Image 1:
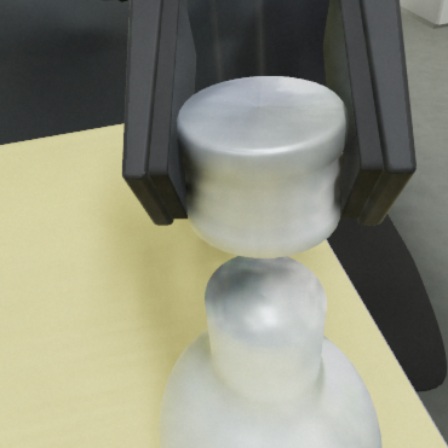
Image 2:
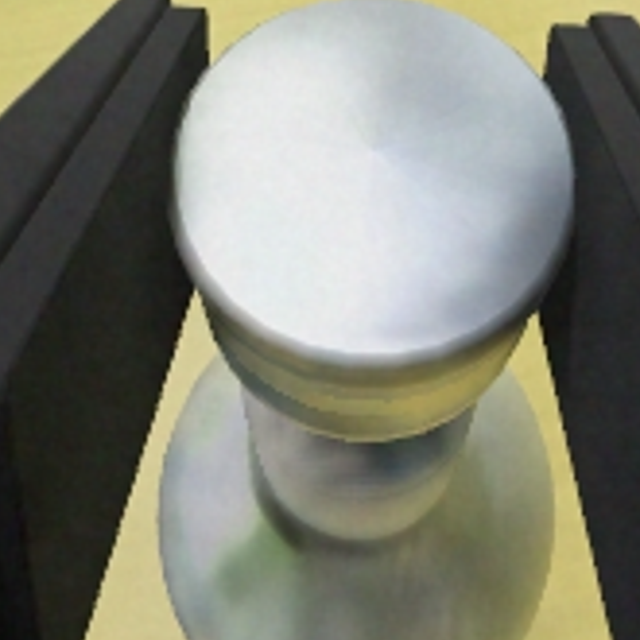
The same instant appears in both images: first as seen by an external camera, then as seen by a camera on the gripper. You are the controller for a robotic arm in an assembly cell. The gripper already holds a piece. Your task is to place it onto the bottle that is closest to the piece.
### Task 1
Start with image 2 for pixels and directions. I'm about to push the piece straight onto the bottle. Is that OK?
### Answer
Not yet. Tilt the piece's top 4 deg to the far side, pivoting on its bottom. Then slide it straight on.
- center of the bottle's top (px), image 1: (264, 296)
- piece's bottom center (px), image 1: (261, 210)
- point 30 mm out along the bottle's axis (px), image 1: (263, 195)
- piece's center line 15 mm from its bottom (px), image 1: (259, 143)
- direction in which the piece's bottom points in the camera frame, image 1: [0.13, 0.84, 0.53]
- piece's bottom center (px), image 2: (366, 266)
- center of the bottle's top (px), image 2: (360, 364)
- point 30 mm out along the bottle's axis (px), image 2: (363, 245)
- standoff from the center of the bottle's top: 26.0 mm
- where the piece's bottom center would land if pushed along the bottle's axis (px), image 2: (363, 365)
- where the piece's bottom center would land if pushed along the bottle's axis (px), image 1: (262, 295)
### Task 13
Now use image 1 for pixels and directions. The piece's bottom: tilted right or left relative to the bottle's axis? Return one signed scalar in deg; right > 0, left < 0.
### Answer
1
